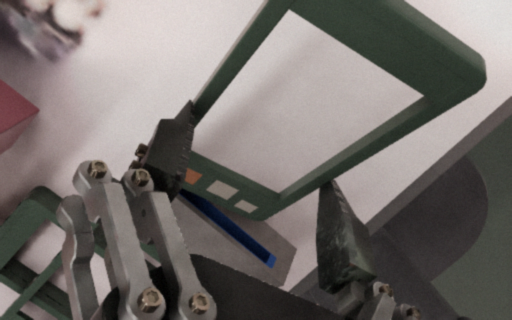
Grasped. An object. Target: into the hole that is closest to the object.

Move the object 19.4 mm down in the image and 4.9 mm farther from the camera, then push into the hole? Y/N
No. Swing the object's tail end 5 degrees down in the image and 8 degrees farther from the camera, pivoting on its leading end. Twist it 12 degrees clockwise, as seen from its tail end. Then make that move, and guide it straight in.
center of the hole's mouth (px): (223, 221)
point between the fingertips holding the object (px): (263, 140)
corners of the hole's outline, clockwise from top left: (177, 177), (270, 253), (266, 264), (171, 186)
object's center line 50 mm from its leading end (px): (243, 161)
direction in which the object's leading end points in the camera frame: [-0.47, 0.40, 0.79]
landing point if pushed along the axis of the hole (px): (202, 197)
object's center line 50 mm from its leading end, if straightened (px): (256, 163)
